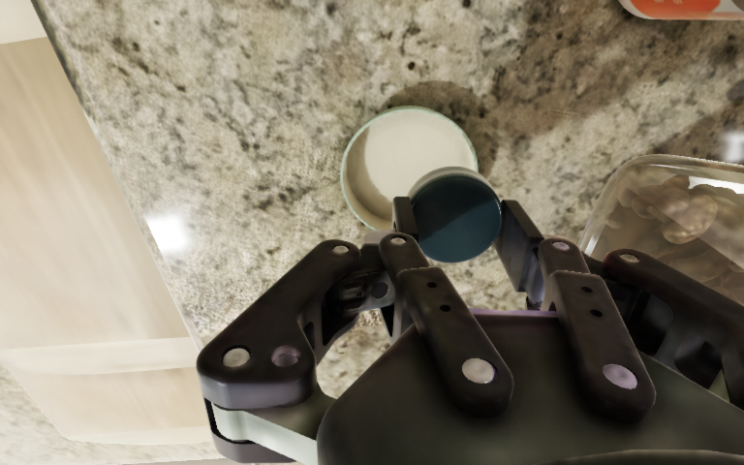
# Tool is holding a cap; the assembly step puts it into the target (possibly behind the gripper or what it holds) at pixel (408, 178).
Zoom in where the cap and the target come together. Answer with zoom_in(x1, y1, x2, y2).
zoom_in(210, 0, 580, 370)
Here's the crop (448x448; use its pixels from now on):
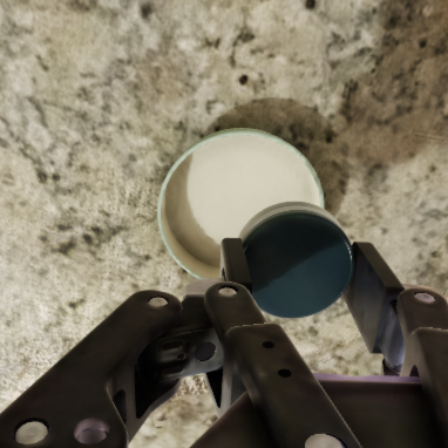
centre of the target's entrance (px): (240, 216)
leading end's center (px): (289, 254)
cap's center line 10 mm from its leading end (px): (293, 266)
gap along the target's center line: 41 mm
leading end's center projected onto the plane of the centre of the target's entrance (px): (276, 214)
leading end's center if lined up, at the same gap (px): (245, 256)

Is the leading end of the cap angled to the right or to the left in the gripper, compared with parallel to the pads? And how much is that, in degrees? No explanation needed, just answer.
2° right
